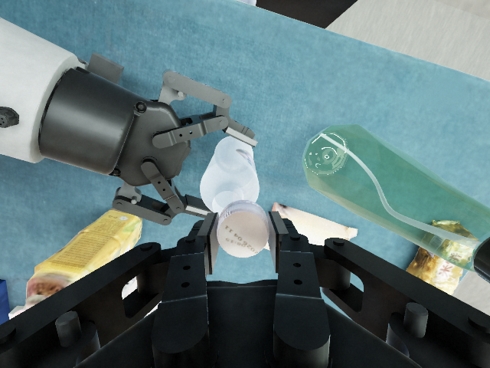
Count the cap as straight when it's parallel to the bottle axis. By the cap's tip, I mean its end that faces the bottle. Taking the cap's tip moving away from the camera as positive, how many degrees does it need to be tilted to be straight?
-6.9°
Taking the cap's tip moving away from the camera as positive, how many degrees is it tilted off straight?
6.9°
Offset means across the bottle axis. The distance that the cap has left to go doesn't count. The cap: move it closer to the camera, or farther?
Farther
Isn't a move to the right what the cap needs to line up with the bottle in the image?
No
